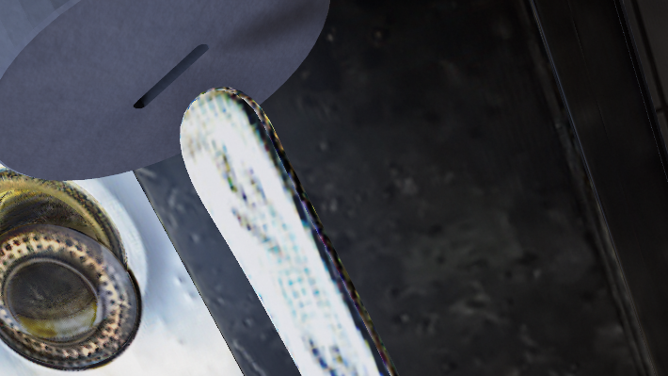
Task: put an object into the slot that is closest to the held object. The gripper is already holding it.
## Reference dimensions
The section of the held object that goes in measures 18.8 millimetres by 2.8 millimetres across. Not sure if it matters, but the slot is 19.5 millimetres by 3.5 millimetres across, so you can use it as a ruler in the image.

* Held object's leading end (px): (200, 94)
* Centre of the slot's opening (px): (170, 77)
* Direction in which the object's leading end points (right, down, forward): [-0.47, -0.86, 0.18]
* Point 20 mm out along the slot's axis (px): (219, 165)
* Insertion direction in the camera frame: [-0.50, -0.83, 0.26]
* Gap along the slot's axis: 8 mm
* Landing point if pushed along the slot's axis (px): (181, 60)
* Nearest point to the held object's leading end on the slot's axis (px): (189, 110)
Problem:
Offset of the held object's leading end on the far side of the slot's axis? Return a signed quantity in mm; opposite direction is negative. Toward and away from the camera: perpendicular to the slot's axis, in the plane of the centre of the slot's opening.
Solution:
-4
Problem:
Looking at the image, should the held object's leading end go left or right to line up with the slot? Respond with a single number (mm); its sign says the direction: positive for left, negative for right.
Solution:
3
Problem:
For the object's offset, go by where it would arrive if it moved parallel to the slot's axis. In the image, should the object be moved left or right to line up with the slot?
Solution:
Left
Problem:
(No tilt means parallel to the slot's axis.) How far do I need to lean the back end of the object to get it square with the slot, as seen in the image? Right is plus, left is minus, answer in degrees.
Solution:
2°
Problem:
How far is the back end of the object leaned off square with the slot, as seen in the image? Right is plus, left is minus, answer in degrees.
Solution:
-2°
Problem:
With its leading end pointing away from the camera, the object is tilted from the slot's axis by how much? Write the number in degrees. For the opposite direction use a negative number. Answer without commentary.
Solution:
-5
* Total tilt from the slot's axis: 5 degrees
